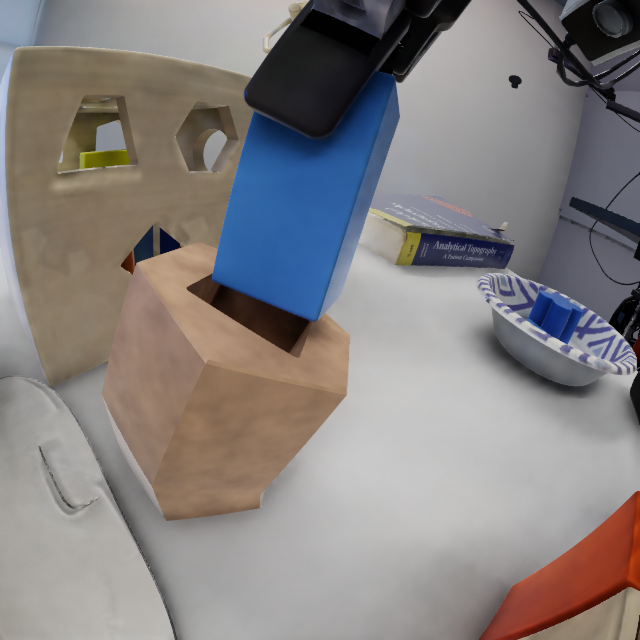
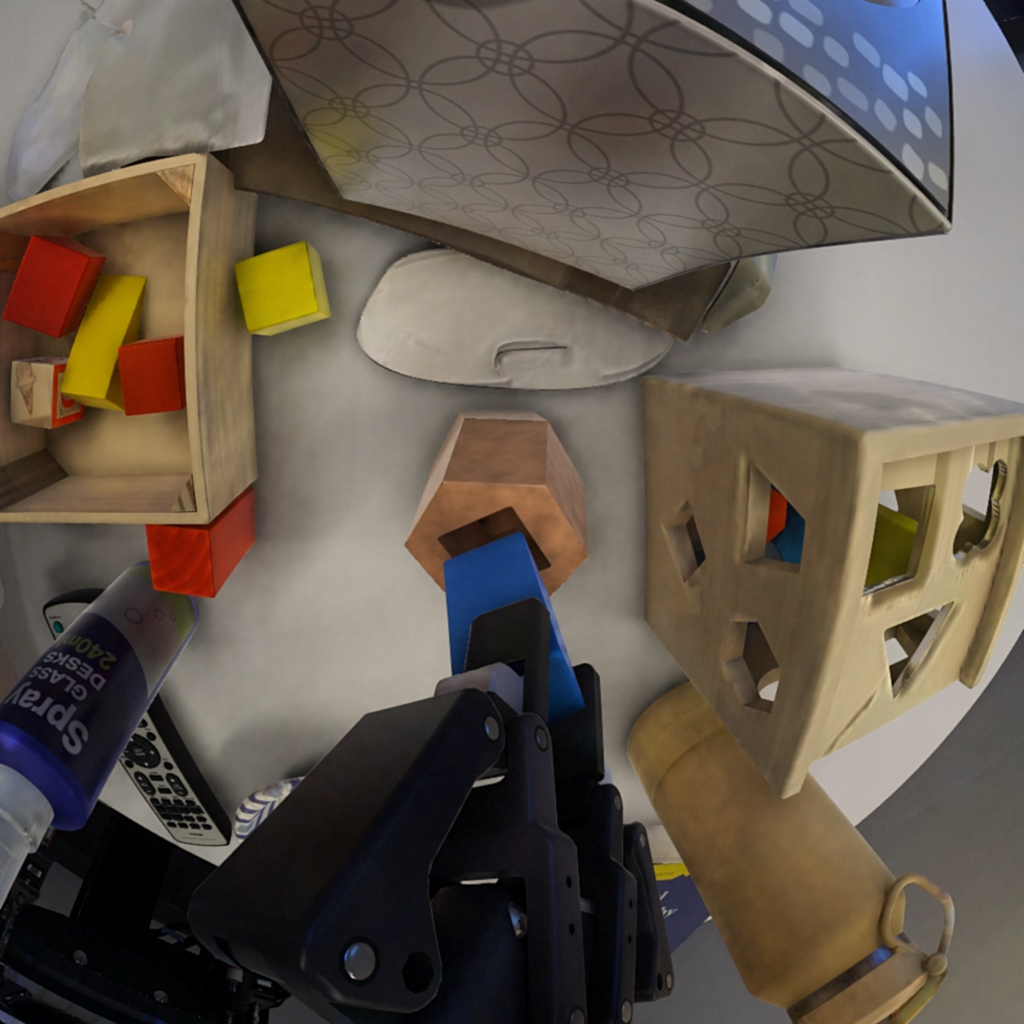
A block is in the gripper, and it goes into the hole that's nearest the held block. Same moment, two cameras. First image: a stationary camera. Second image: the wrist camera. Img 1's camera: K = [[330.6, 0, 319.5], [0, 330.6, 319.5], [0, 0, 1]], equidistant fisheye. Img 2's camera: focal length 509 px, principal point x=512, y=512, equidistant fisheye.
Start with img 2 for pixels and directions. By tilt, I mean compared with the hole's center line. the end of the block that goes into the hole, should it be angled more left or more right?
right

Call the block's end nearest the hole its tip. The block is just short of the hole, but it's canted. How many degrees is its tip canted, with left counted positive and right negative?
+11°

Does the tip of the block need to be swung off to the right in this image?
Yes.

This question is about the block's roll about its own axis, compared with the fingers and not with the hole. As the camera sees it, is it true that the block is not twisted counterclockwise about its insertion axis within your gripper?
Yes

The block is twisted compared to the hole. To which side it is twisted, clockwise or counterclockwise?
Clockwise

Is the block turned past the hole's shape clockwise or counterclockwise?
clockwise

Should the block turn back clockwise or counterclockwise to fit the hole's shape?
counterclockwise

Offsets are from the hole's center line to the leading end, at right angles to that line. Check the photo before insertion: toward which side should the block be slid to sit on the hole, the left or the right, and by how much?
The left, 1.8 mm

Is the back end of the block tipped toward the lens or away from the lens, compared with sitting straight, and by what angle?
Toward the lens, 9°

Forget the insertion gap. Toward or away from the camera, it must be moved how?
Toward the camera

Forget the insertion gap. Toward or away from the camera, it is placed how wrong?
Too far away from the camera
